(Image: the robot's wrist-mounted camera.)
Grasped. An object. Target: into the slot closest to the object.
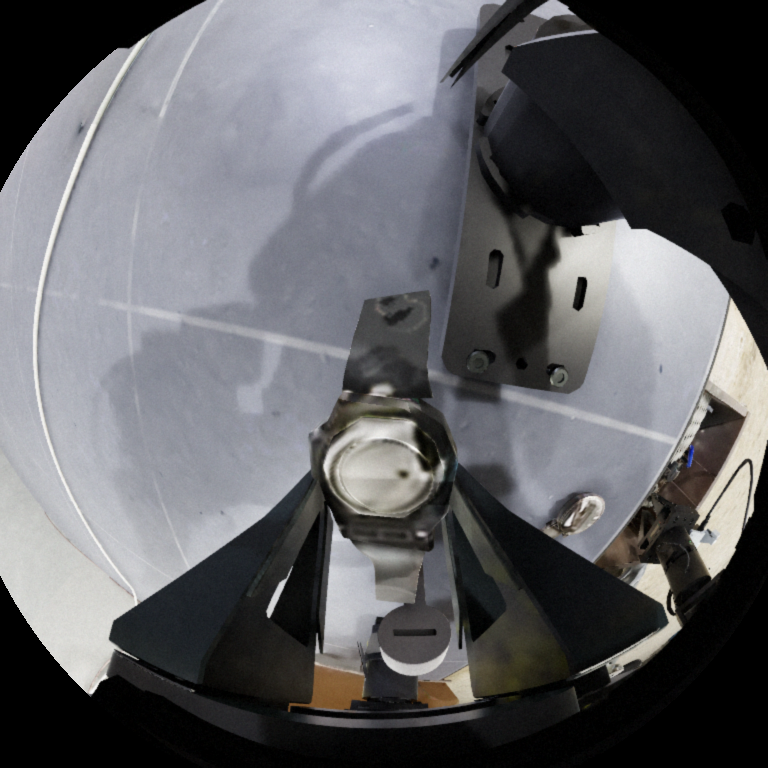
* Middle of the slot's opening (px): (414, 632)
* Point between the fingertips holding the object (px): (383, 480)
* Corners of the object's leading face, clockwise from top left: (376, 597), (414, 600), (414, 603), (375, 601)
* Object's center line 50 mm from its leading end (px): (392, 548)
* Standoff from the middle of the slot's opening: 7.3 mm
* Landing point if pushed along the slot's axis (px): (395, 606)

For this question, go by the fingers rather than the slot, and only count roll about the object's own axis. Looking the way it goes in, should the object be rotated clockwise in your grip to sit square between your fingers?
No

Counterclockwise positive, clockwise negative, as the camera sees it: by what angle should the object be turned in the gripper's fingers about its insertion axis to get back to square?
9°

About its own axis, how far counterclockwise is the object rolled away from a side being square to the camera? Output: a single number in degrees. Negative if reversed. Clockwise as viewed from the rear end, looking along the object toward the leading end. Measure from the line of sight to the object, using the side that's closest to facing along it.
-9

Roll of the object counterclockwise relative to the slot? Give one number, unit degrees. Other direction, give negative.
-4

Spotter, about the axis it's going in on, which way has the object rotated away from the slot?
Clockwise

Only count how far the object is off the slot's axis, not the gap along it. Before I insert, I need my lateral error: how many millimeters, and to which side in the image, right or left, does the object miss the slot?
9.7 mm, left

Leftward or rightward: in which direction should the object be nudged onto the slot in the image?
Rightward

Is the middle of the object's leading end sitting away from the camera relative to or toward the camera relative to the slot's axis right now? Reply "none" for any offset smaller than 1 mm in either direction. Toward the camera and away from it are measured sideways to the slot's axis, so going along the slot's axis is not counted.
Away

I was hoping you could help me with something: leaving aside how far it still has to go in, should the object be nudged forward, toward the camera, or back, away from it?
forward

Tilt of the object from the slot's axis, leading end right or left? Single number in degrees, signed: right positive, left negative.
0
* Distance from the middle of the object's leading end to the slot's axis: 19.8 mm
